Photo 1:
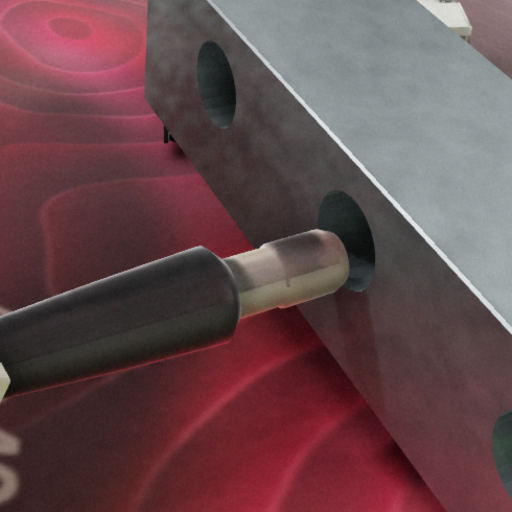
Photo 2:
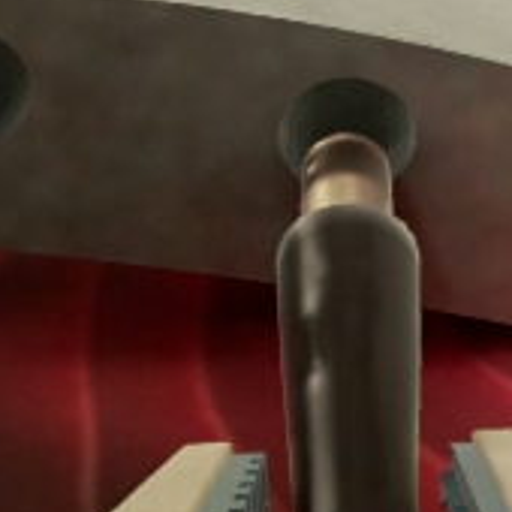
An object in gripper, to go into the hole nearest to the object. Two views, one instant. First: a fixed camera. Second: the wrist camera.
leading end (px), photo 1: [334, 257]
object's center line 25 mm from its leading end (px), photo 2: [346, 269]
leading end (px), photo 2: [345, 163]
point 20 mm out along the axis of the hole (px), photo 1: [241, 270]
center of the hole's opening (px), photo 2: [347, 137]
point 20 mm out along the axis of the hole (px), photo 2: [347, 216]
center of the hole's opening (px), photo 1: [345, 241]
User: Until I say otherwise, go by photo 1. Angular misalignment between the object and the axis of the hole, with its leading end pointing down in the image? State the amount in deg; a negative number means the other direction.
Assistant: -0.2
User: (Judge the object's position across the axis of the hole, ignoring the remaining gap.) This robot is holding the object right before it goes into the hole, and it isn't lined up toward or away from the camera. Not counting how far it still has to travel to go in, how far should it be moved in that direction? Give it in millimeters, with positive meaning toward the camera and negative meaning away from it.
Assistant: +1.9 mm
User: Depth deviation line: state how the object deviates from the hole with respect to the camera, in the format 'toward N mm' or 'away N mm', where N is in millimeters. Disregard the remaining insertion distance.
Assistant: away 1.9 mm
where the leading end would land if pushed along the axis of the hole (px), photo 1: [343, 255]
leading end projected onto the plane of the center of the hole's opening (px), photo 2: [345, 156]
